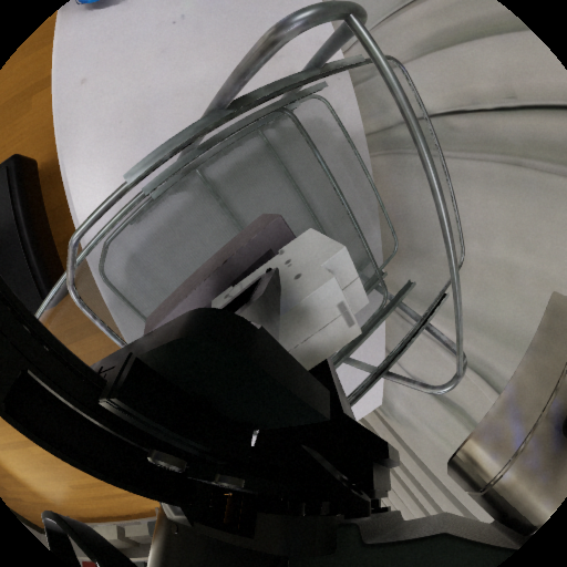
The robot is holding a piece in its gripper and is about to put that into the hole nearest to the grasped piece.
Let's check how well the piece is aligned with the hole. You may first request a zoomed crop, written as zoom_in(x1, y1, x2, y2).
zoom_in(120, 150, 400, 430)
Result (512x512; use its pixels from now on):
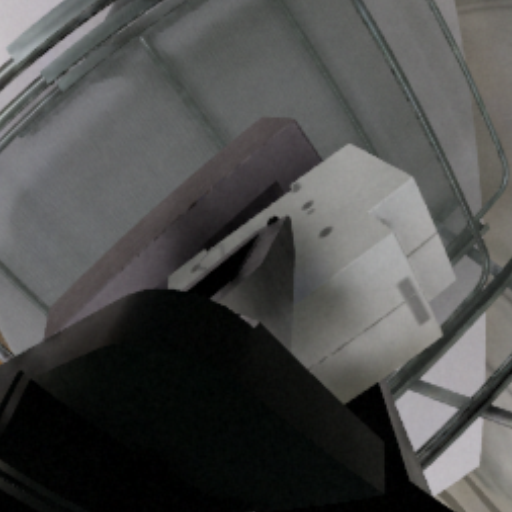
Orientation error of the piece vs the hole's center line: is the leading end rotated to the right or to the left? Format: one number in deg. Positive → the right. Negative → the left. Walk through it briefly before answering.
Leading end at (283, 250)
50 mm back along its center line: (327, 355)
If it were straight, that would be at (372, 318)
The difference has a component of 41.1 px to the left
At about 4.18 px/mm, that's 41.1 / 4.18 = 9.8 mm
Its back end leans asin(9.8 / 50) = 11° that way, so its leading end points to the right
Answer: 11
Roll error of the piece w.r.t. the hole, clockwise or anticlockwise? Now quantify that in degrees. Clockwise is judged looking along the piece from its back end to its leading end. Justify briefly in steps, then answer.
Across its leading end, its midline runs from (197, 311) to (374, 185)
Matched to the hole, that would run from (197, 311) to (374, 186)
So it's rolled about 0°
Answer: 0°
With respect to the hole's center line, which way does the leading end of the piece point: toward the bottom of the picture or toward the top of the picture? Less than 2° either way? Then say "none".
Up
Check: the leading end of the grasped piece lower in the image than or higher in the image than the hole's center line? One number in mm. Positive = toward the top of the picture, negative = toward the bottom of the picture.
17.6
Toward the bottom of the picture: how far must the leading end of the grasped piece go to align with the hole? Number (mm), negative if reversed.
17.6
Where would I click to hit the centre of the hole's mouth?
(223, 298)
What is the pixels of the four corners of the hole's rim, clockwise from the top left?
(102, 336), (276, 180), (335, 261), (180, 400)
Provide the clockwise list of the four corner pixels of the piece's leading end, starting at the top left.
(163, 278), (348, 143), (397, 223), (228, 341)
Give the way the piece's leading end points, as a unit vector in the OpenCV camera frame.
[-0.22, -0.44, 0.87]
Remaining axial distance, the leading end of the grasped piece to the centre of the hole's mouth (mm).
10.8 mm
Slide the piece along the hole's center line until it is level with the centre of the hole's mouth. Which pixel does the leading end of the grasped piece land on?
(271, 240)
